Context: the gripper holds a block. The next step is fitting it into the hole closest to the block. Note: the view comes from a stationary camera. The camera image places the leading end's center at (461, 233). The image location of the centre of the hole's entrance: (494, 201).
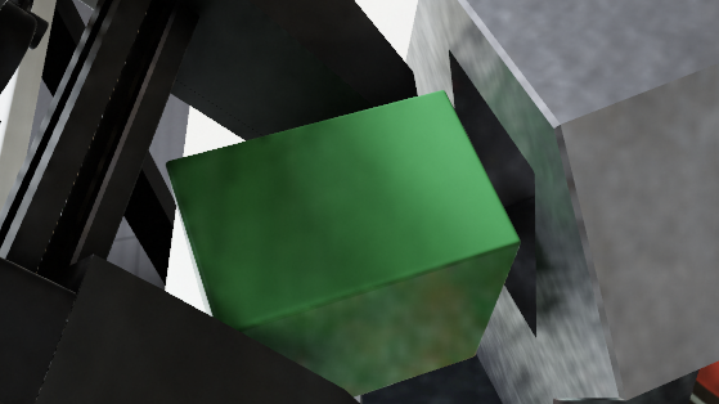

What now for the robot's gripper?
Swing the block's rear end 5 degrees toward the bottom of the picture and 6 degrees away from the viewer, pivoting on its leading end. Roll it 12 degrees anticlockwise, as seen from its rear end. Move the block 2.6 mm toward the top of the picture and 3.0 mm toward the viewer. Then guide it straight in.

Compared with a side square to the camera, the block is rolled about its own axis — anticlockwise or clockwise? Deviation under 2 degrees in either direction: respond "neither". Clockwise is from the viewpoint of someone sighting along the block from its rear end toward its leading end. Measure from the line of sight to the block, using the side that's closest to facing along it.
anticlockwise
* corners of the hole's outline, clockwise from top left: (448, 47), (534, 172), (536, 339), (467, 222)
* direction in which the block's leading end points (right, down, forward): [0.93, -0.28, 0.23]
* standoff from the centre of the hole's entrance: 5.7 mm
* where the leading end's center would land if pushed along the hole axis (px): (496, 219)
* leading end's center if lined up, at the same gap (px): (459, 215)
